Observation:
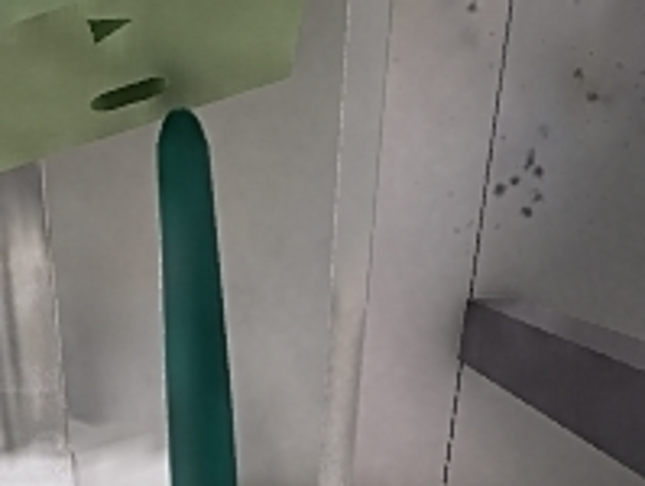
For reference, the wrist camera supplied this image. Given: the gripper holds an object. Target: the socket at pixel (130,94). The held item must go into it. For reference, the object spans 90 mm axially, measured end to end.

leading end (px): [180, 112]
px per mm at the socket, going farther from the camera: 4.0
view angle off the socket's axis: 71°
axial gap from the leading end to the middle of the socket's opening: 2 mm
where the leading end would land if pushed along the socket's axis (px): [175, 93]
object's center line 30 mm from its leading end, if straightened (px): [267, 406]
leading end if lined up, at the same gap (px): [135, 113]

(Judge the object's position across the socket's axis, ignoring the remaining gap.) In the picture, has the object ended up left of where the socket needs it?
No

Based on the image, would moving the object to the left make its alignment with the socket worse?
No

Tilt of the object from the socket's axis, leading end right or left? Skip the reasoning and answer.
right

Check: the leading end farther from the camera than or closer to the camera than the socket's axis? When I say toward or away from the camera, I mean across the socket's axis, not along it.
farther

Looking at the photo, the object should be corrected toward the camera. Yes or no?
Yes
